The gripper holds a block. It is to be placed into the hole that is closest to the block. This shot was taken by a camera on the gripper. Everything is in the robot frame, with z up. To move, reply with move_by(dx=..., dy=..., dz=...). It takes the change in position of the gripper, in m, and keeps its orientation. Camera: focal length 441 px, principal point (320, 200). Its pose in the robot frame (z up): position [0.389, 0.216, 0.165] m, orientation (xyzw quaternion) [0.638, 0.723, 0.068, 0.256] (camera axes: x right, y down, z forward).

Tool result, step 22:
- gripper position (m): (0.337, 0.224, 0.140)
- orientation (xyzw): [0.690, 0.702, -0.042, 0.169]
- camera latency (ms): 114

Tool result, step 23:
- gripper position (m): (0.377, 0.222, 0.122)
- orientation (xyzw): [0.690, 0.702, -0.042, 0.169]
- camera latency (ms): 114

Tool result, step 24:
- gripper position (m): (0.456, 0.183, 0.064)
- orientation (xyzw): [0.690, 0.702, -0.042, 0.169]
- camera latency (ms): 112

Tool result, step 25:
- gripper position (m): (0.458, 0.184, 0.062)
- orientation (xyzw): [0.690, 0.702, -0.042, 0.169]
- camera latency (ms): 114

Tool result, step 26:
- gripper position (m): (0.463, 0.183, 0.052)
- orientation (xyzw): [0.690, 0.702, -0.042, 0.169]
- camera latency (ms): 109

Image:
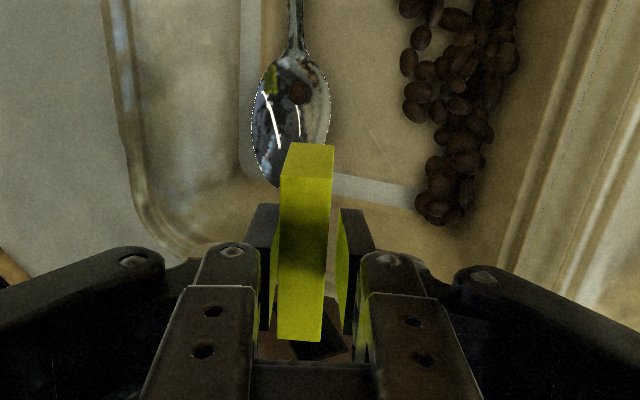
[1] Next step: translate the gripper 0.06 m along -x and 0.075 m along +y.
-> move_by(dx=-0.060, dy=0.075, dz=0.000)
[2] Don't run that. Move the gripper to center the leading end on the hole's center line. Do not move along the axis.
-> move_by(dx=0.000, dy=-0.002, dz=-0.015)
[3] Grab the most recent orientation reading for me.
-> [0.690, 0.702, -0.042, 0.169]
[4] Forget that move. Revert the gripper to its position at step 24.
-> move_by(dx=-0.007, dy=0.000, dz=0.012)
